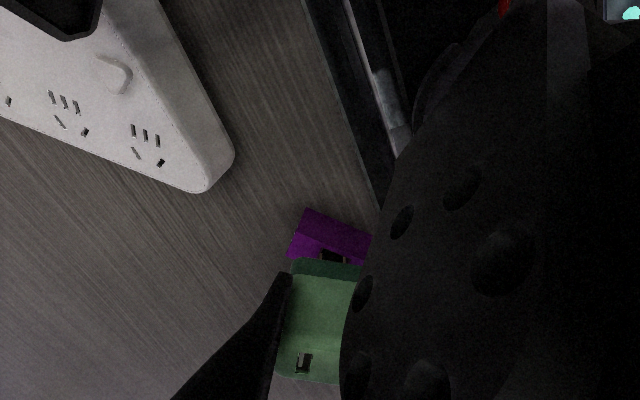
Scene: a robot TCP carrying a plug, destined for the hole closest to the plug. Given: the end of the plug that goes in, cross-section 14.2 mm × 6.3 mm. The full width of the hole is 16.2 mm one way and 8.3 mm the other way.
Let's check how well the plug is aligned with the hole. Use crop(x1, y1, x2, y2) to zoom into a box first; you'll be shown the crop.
crop(250, 220, 390, 360)
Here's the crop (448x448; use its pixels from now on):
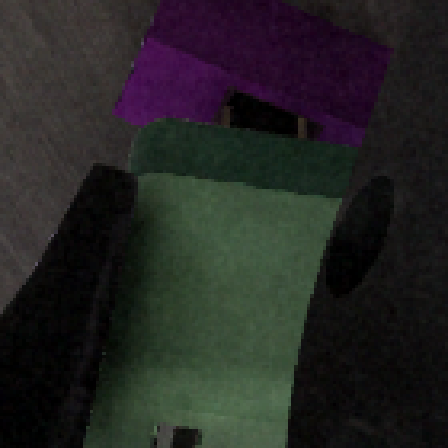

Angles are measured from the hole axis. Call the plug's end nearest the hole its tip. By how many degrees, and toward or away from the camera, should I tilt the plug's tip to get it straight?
2 degrees, toward the camera.

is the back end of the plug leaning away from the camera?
no

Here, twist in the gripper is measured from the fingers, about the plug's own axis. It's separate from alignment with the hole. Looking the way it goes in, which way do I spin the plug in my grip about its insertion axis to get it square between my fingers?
Clockwise

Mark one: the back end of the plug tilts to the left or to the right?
right

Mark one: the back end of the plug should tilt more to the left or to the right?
left

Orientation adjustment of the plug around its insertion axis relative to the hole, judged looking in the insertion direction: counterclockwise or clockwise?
clockwise

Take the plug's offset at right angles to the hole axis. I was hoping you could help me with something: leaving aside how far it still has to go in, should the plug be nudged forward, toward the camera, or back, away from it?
back

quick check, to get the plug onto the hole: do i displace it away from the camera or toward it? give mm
away from the camera, 5.7 mm

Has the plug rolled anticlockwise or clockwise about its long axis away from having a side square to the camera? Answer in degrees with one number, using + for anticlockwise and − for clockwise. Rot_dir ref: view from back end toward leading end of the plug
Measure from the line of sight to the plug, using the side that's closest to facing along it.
-8
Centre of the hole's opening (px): (267, 123)
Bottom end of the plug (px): (261, 123)
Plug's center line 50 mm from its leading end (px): (251, 384)
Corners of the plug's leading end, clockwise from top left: (223, 102), (305, 115), (298, 143), (218, 130)
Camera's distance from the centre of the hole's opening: 17.4 cm
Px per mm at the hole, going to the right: 5.5
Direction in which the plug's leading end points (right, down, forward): [0.06, -0.48, 0.87]
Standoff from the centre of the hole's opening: 6.8 mm
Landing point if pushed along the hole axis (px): (266, 98)
